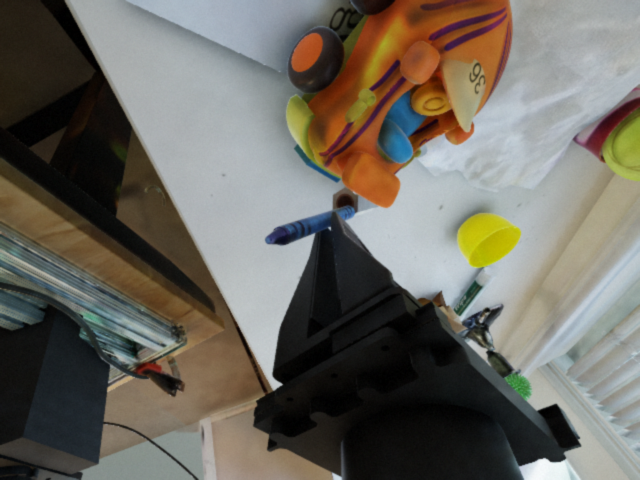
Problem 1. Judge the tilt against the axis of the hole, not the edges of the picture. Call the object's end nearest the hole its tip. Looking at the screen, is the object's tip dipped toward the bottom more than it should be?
No

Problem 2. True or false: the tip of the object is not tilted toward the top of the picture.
False

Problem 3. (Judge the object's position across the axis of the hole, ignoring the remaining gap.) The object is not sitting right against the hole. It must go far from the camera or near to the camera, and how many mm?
Far from the camera, by 2.0 mm.

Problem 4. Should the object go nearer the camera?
No

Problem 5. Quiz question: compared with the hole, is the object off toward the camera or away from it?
Toward it

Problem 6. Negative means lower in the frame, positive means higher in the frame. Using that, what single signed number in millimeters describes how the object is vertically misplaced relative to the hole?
-6.0 mm
